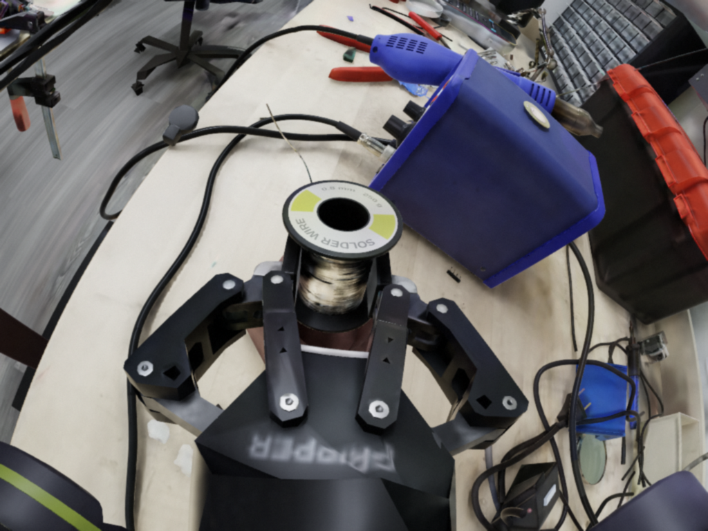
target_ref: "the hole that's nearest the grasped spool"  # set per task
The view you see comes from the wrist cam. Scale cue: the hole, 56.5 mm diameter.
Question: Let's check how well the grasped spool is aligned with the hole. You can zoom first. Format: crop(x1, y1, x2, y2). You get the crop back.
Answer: crop(270, 90, 570, 390)
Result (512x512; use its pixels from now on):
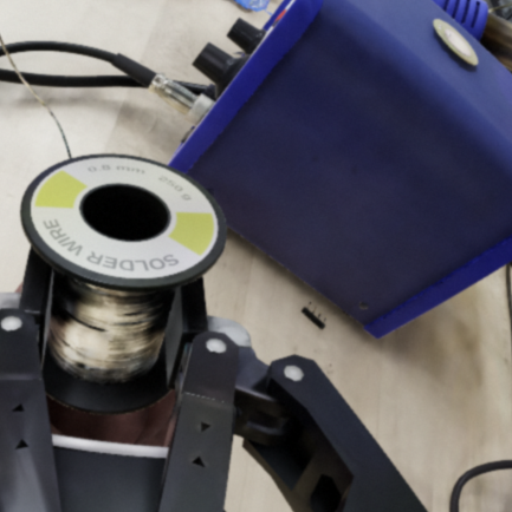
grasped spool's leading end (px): (103,343)
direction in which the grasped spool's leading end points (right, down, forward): [-0.15, 0.68, 0.71]
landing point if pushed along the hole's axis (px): (91,355)
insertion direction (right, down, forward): [-0.40, 0.42, 0.82]
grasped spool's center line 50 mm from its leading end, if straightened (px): (171,273)
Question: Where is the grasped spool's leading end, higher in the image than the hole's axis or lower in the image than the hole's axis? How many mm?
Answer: higher, 3.6 mm
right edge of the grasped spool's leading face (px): (185,344)
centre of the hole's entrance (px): (105,367)
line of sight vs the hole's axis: 28°
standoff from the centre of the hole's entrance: 11.1 mm
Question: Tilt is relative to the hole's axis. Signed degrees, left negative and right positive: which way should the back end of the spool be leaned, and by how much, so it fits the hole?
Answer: +14°
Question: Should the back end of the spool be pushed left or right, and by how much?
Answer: Right, 14°
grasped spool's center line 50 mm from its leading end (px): (123,224)
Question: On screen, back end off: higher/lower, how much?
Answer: Higher, 17°
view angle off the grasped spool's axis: 40°
